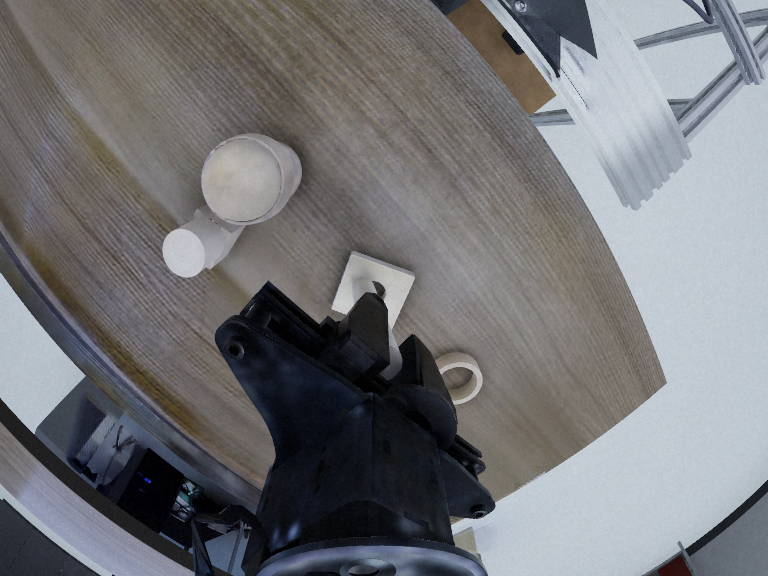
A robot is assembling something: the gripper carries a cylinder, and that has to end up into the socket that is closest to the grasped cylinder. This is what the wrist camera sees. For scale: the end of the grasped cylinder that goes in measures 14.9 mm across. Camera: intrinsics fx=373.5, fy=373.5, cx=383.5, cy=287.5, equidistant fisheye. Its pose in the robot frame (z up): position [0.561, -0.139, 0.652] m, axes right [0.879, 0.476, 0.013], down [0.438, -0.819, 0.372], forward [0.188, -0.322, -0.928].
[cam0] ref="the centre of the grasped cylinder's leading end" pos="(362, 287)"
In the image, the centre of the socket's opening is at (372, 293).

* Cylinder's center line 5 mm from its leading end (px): (363, 289)
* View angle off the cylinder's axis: 14°
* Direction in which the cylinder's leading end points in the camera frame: [-0.13, -0.23, 0.96]
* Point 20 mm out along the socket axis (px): (372, 305)
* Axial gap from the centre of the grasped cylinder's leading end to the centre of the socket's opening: 3 mm
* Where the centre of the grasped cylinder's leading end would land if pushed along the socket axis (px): (363, 286)
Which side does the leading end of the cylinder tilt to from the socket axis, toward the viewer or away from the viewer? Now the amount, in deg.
Away, 9°
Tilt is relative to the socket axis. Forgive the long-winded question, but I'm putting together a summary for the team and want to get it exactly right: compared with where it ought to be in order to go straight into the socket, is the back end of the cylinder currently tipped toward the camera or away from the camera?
Toward
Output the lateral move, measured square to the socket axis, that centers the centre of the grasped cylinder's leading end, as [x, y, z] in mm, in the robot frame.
[8.2, -1.6, 0.0]
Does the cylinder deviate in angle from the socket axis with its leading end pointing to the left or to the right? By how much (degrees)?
Left, 6°
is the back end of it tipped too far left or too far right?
right
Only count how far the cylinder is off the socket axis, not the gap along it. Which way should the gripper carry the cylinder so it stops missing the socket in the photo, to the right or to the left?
It should carry it to the right.
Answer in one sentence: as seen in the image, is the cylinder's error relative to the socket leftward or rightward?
Its error is leftward.
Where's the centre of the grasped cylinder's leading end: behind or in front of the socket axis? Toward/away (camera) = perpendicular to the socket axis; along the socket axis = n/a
In front
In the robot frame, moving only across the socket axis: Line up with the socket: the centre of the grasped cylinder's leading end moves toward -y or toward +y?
-y
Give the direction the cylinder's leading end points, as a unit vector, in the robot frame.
[-0.04, -0.18, -0.98]
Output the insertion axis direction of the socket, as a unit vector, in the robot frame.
[0.00, 0.00, -1.00]
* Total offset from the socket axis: 8 mm
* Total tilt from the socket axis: 11°
